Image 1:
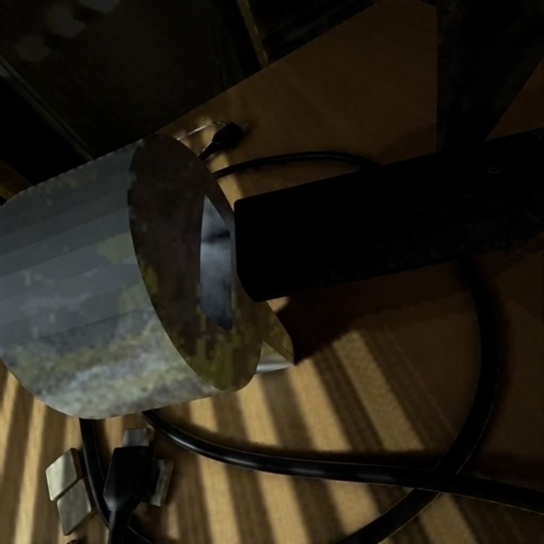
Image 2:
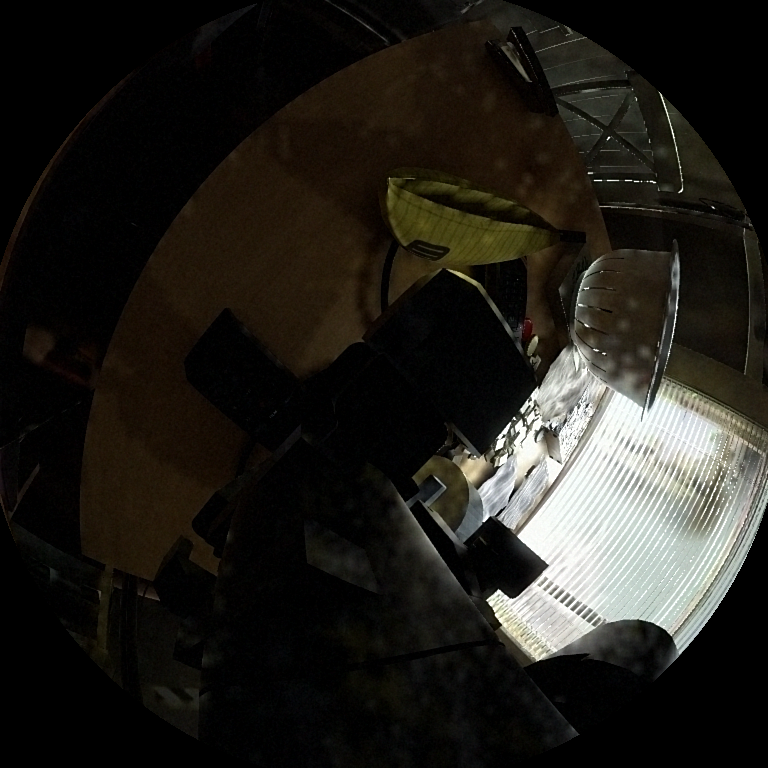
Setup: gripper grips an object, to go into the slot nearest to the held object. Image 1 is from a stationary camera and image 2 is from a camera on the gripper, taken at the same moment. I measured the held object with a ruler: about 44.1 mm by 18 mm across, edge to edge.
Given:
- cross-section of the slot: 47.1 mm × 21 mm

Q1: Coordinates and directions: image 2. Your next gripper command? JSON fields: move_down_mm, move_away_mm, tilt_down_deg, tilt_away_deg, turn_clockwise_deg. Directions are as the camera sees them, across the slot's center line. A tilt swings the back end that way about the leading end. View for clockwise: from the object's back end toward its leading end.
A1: {"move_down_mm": -9.3, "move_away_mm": -14.1, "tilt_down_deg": 0, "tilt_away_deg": -10, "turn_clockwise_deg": -9}
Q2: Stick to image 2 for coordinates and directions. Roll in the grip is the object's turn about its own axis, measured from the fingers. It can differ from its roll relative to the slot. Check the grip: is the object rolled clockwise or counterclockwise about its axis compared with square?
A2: clockwise
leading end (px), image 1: [240, 249]
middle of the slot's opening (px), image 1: [217, 260]
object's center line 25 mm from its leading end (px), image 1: [305, 234]
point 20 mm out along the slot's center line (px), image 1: [273, 242]
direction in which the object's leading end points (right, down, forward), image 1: [-0.97, 0.22, 0.06]
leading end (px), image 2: [396, 500]
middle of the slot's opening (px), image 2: [417, 501]
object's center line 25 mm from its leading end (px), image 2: [376, 486]
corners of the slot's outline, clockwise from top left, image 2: [388, 511], [432, 472], [447, 488], [401, 530]
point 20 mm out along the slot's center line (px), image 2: [405, 492]
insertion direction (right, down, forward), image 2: [0.52, 0.64, 0.57]
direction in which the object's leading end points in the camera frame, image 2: [0.62, 0.66, 0.43]
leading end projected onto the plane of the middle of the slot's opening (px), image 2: [398, 502]
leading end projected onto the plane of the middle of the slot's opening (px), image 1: [231, 252]
